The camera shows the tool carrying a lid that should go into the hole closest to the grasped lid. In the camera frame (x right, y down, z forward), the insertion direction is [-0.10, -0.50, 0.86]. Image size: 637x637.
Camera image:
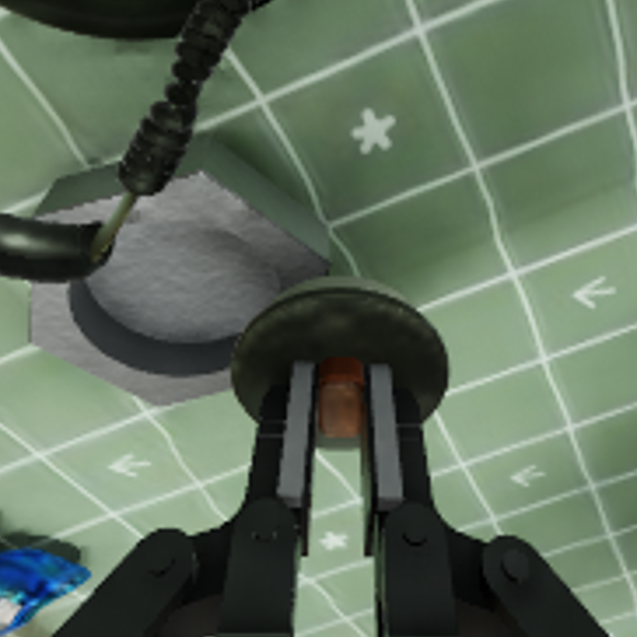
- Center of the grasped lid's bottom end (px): [340, 341]
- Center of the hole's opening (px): [178, 304]
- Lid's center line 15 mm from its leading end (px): [340, 383]
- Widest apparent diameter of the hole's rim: 215 px
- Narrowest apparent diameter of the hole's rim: 157 px
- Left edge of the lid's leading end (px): [255, 334]
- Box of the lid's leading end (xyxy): [255, 275, 425, 399]
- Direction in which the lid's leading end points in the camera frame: [-0.01, -0.48, 0.88]
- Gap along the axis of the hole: 10.4 mm

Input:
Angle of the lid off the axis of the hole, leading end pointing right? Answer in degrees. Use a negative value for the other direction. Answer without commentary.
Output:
5

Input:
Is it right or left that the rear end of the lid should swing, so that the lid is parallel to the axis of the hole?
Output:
Right

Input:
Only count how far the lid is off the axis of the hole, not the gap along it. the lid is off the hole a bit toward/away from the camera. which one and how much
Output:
away, 2.9 mm

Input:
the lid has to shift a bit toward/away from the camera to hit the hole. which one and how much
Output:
toward, 2.9 mm

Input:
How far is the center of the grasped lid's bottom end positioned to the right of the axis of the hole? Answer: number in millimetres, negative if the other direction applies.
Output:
47.1

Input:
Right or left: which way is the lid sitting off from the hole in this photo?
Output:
right
